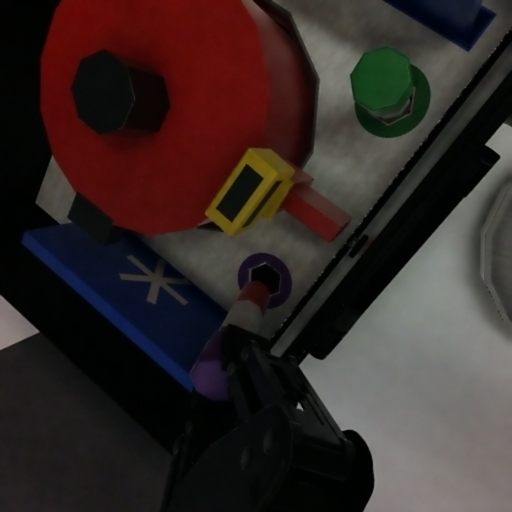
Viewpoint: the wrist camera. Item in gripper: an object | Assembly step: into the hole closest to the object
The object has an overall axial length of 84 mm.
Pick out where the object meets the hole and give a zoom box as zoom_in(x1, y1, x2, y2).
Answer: zoom_in(200, 230, 310, 340)
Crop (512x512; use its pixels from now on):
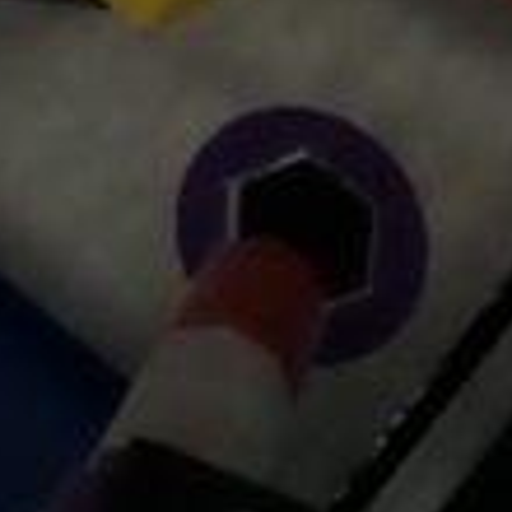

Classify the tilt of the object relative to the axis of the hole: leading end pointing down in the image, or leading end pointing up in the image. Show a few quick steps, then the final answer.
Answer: Leading end at (276, 265)
30 mm back along its center line: (219, 384)
If it were straight, that would be at (174, 346)
The difference has a component of 33.3 px down in the image
At about 8.78 px/mm, that's 33.3 / 8.78 = 3.8 mm
Its tail end leans asin(3.8 / 30) = 7° that way, so its leading end points up in the image
=> Up

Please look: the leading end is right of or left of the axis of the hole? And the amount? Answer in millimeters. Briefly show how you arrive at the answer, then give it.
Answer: Leading end at (276, 265), hole at (298, 238)
Gap along the axis ≈ 2.1 mm
Pushed straight in, it lands at (282, 260)
Its miss has a component of 16.4 px left
Scale that way ≈ 7.69 px/mm
Offset = 16.4 / 7.69 = 2.1 mm
=> 2.1 mm left

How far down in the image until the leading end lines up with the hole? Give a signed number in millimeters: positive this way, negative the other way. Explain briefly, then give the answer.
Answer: Leading end at (276, 265), hole at (298, 238)
Gap along the axis ≈ 2.1 mm
Pushed straight in, it lands at (282, 260)
Its miss has a component of 23.9 px down in the image
Scale that way ≈ 7.8 px/mm
Offset = 23.9 / 7.8 = 3.1 mm
=> -3.1
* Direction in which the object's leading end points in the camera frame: [0.21, -0.35, 0.91]
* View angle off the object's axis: 28 degrees
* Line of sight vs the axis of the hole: 27 degrees
